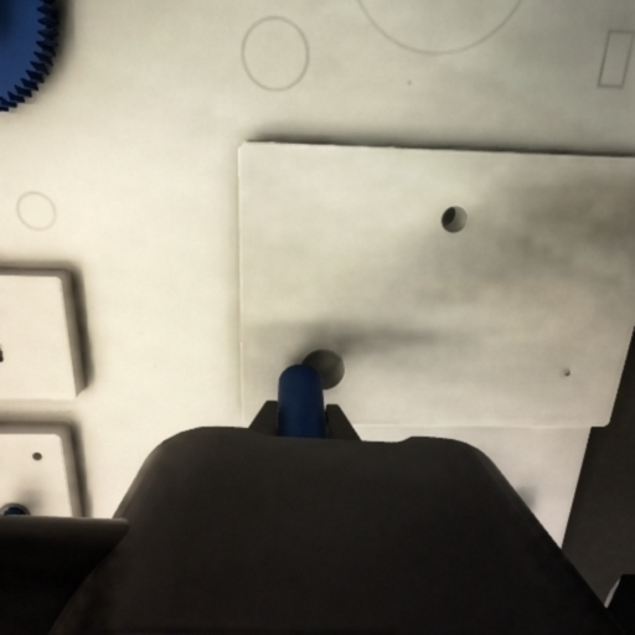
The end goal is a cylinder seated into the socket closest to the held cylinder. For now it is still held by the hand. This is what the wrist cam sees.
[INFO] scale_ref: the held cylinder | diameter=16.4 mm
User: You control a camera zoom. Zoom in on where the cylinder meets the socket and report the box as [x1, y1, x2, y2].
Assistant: [230, 300, 400, 470]
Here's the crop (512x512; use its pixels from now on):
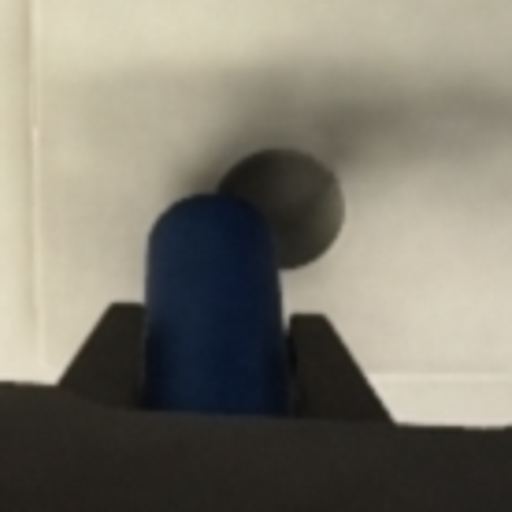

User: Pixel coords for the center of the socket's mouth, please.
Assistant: (279, 211)

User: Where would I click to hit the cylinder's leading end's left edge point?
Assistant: (146, 252)

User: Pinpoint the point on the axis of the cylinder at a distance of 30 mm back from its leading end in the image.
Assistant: (215, 399)

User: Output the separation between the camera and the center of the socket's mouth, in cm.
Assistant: 19.4 cm

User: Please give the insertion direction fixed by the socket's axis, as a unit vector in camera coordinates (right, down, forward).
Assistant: [-0.05, -0.33, 0.94]

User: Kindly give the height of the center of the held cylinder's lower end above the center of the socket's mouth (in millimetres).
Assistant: 3.2 mm

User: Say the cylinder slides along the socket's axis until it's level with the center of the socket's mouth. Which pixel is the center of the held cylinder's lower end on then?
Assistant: (211, 236)

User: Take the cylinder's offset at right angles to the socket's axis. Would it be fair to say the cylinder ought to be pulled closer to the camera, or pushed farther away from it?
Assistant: pulled

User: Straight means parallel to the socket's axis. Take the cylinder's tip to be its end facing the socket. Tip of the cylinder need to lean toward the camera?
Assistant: No

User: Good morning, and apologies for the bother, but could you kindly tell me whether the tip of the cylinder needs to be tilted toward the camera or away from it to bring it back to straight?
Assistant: Away
